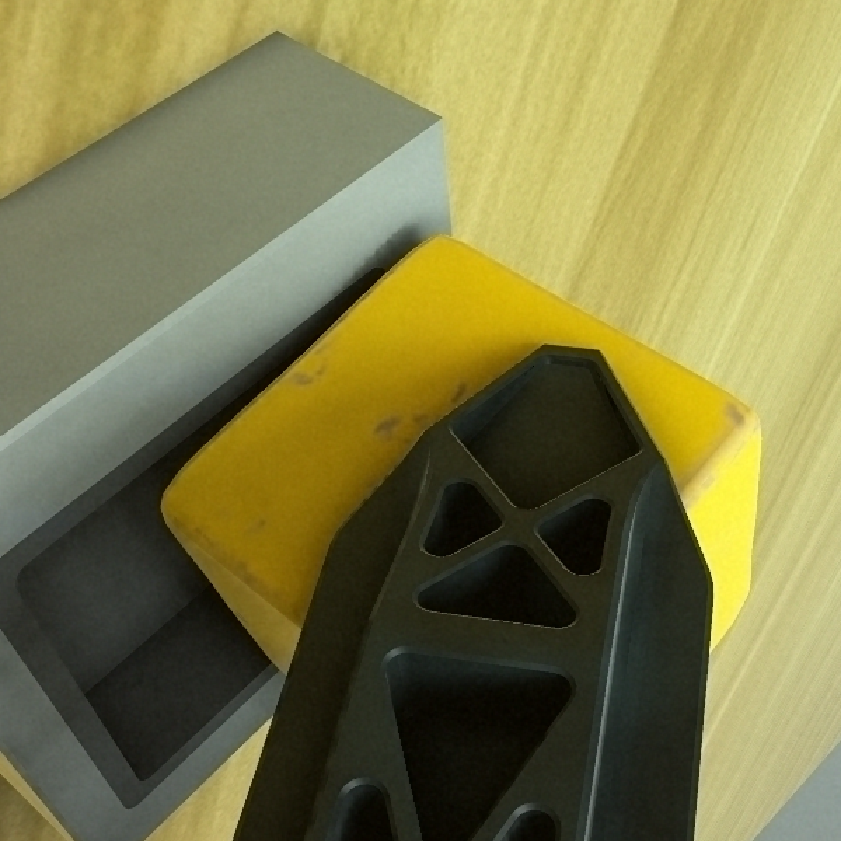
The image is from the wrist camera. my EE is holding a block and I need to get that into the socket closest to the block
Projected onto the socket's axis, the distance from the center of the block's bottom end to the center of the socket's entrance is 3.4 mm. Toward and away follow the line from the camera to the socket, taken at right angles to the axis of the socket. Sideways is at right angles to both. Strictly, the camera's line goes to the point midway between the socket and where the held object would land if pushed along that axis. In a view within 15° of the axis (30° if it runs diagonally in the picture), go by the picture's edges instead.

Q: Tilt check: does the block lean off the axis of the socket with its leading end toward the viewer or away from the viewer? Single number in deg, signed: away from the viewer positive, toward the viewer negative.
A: 1

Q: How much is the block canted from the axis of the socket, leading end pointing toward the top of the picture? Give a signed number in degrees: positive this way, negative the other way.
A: 1

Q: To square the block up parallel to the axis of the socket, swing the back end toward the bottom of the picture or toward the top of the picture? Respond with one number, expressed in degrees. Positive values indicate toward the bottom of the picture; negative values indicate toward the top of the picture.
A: -1

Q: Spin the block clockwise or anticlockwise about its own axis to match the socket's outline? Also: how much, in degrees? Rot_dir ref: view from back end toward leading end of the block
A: 9° clockwise
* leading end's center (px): (347, 457)
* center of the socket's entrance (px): (249, 552)
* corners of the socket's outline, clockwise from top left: (8, 577), (368, 294), (406, 535), (141, 784)
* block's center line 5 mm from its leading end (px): (380, 481)
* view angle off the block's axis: 59°
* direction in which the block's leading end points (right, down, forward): [-0.76, -0.50, 0.41]
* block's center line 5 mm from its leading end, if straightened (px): (380, 481)
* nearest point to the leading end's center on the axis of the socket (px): (270, 568)
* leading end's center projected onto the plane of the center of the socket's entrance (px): (325, 442)
